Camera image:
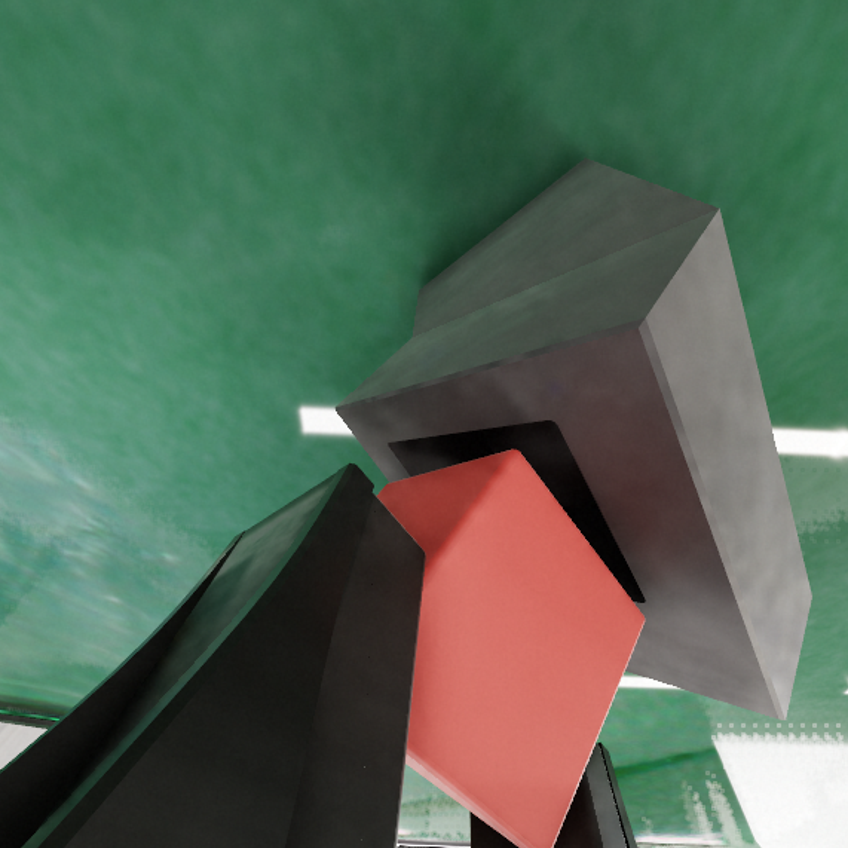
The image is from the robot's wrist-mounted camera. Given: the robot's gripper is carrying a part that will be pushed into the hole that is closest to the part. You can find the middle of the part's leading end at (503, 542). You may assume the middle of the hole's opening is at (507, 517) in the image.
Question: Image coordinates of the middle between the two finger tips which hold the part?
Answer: (453, 662)
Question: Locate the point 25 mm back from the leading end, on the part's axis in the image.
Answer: (420, 670)
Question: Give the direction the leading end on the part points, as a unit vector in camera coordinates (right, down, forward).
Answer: [0.55, -0.69, 0.47]
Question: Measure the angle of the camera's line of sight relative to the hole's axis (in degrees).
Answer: 59°
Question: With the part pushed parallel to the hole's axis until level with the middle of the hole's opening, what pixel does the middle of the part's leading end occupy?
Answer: (513, 527)
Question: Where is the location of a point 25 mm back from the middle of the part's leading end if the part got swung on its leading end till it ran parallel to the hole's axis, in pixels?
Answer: (419, 669)
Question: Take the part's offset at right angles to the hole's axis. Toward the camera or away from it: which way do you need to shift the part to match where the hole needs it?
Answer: Toward
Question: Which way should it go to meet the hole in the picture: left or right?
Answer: Left
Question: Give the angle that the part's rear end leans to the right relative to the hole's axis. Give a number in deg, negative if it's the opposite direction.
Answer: 1
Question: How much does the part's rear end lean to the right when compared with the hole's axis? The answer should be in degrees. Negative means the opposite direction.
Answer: 1
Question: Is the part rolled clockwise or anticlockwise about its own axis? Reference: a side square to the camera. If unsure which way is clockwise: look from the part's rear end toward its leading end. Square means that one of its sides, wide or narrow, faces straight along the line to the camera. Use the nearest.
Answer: clockwise
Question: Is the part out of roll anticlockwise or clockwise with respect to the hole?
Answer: anticlockwise
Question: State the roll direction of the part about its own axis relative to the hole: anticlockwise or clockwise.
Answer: anticlockwise
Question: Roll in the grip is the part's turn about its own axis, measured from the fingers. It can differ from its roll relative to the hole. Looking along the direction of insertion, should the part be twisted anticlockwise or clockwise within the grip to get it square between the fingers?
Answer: clockwise
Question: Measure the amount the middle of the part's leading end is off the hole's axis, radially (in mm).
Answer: 2.4 mm
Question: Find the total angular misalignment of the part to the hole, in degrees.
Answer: 1°
